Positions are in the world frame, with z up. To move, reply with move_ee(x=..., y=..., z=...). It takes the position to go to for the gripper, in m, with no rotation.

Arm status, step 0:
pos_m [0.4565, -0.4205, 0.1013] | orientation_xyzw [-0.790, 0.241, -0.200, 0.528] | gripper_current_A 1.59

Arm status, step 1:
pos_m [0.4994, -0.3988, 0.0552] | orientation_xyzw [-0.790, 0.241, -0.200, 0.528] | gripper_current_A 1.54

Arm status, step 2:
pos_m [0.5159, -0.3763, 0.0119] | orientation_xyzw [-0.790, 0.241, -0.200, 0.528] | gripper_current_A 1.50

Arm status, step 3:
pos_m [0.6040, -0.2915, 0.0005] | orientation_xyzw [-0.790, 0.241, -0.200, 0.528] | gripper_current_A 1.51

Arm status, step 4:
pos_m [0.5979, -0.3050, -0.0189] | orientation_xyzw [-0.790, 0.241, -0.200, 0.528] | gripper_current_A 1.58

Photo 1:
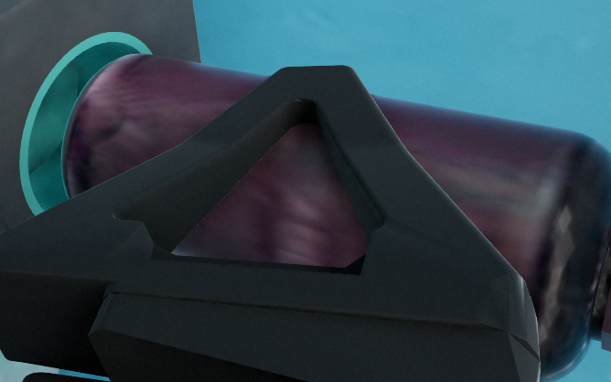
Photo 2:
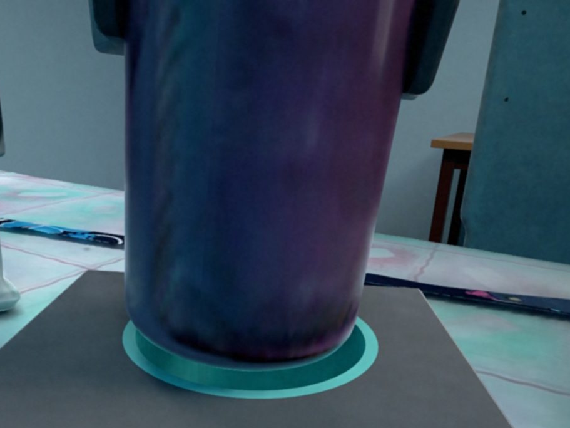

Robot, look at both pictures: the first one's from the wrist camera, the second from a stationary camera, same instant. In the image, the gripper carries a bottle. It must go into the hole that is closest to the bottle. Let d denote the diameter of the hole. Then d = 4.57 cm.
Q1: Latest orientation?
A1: [-0.790, 0.241, -0.200, 0.528]
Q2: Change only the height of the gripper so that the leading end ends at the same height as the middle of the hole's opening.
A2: move_ee(x=0.5979, y=-0.3050, z=-0.0223)
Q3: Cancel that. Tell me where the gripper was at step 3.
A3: [0.6040, -0.2915, 0.0005]
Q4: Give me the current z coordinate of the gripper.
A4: -0.0189
